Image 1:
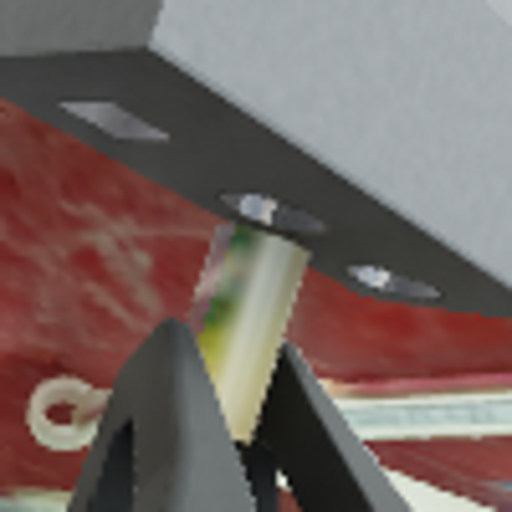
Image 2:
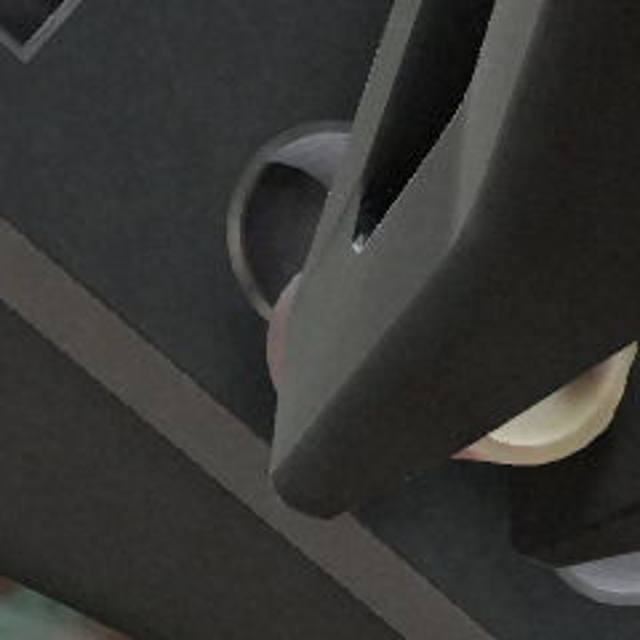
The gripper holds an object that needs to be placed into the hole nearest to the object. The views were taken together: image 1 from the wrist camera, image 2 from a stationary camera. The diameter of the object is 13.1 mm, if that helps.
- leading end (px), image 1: [263, 240]
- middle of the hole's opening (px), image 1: [272, 213]
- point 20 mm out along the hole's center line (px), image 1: [226, 358]
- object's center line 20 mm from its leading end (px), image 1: [219, 379]
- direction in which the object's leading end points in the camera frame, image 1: [0.30, -0.95, 0.06]
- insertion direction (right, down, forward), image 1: [0.30, -0.95, 0.08]
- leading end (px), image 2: [359, 347]
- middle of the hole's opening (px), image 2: [338, 234]
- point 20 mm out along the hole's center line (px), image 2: [450, 204]
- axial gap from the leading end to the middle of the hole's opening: 2 mm
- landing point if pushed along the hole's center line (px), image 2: [348, 348]
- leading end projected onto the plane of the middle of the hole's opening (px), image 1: [267, 225]
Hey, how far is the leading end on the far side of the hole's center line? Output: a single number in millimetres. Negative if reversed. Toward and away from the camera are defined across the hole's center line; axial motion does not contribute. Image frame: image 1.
8
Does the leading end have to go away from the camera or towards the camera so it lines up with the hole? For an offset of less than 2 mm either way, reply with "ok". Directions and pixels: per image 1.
towards
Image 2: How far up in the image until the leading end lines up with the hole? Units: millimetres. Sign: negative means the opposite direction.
8
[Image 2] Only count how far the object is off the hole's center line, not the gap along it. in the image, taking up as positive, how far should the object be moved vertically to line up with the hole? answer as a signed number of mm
+8 mm
